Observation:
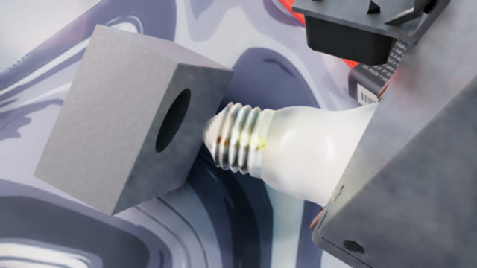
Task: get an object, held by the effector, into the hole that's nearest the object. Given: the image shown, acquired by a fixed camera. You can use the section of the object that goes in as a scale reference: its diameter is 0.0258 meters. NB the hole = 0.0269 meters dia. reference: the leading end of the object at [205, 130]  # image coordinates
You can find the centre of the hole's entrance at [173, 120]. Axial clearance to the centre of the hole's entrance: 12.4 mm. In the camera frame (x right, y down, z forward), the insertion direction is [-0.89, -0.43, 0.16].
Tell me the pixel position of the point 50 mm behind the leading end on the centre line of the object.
[335, 159]

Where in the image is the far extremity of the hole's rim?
[181, 124]

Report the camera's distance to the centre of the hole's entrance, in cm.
28.3 cm

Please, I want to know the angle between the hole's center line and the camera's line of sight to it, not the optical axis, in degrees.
75.6°

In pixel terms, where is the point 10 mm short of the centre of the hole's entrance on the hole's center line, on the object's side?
[196, 132]

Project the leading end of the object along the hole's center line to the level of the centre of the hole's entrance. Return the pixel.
[176, 116]

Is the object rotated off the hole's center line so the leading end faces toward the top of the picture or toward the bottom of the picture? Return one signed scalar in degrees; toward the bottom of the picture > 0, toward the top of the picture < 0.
13.4

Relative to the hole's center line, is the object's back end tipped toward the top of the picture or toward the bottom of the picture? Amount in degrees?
Up, 13.4°

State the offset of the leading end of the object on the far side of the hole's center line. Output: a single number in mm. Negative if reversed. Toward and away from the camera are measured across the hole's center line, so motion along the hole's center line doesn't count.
1.4

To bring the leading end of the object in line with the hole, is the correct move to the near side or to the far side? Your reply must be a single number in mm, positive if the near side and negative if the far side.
1.4
